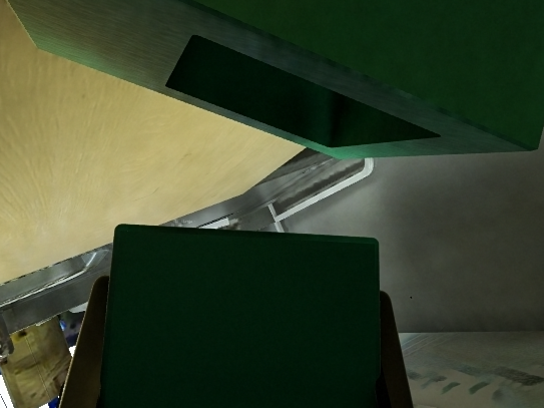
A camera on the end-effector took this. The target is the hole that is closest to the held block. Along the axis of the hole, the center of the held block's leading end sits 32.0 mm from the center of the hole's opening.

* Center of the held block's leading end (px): (240, 237)
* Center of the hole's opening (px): (281, 107)
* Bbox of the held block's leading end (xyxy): [114, 222, 382, 246]
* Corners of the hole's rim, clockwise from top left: (193, 33), (445, 137), (329, 147), (162, 85)
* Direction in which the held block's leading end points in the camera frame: [0.05, -0.98, 0.20]
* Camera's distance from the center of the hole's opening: 11.1 cm
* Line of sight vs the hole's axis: 77°
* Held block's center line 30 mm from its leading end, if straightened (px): (201, 360)
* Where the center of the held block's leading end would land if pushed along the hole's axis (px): (279, 111)
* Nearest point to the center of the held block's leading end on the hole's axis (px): (240, 238)
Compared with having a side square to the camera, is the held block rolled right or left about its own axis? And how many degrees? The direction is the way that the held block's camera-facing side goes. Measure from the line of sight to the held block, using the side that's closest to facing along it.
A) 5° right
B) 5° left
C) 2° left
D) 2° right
A
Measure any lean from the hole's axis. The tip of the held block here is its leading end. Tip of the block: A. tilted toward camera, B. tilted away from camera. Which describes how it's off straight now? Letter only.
B
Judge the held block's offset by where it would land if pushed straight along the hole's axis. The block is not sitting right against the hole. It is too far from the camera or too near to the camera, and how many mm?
Too far from the camera, by 5 mm.
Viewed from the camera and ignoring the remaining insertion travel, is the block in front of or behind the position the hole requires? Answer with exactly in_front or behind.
behind
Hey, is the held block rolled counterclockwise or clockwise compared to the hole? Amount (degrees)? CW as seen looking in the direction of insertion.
Counterclockwise, 11°
